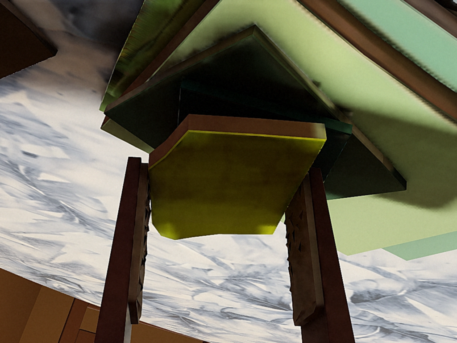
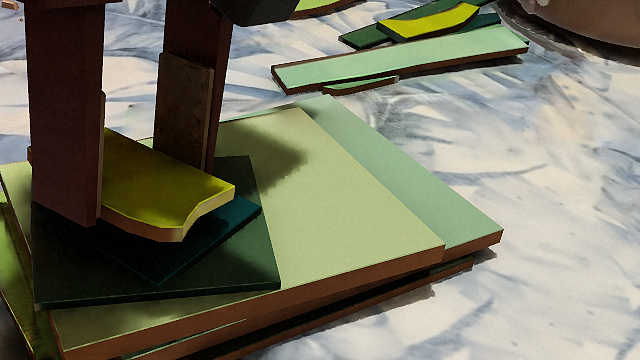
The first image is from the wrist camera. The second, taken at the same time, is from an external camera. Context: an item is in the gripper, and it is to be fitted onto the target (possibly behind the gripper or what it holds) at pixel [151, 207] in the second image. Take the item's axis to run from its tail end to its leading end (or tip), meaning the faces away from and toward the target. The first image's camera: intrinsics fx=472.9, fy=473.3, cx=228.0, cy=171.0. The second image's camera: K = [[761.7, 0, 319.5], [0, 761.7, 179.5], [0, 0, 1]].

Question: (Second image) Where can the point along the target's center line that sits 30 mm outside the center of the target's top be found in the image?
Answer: [148, 133]

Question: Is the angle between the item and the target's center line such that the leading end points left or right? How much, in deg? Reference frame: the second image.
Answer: Left, 7°

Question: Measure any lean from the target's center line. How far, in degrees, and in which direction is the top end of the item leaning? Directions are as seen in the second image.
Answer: 7° to the right

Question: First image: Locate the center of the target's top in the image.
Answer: [254, 159]

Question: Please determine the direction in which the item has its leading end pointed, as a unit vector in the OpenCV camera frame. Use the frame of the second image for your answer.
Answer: [-0.17, 0.90, 0.39]

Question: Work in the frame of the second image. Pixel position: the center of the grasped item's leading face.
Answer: [128, 187]

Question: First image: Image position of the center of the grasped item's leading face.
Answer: [221, 184]

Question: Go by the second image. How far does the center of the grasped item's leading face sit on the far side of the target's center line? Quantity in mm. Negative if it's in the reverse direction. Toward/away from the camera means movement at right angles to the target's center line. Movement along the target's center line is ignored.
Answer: -4.4

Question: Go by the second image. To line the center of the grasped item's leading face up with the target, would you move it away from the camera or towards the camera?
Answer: Away

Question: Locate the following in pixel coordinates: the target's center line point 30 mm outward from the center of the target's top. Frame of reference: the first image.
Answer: [234, 247]

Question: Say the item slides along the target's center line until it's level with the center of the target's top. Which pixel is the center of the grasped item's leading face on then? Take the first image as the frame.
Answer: [230, 150]

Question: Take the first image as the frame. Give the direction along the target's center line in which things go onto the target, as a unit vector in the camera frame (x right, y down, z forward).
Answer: [0.22, -0.87, 0.45]

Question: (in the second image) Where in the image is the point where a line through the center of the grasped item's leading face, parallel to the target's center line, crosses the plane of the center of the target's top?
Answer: [130, 216]

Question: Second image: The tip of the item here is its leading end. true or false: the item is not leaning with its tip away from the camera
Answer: true

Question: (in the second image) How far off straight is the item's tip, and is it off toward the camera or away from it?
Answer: 12°, toward the camera

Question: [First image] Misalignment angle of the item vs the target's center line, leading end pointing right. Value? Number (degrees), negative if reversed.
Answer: -13

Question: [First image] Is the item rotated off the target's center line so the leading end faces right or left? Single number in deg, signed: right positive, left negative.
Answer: -13

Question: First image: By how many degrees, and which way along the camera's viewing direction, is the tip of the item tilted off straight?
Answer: 3° away from the camera

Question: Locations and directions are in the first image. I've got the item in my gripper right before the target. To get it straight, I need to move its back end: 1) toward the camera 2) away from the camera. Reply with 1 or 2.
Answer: 2
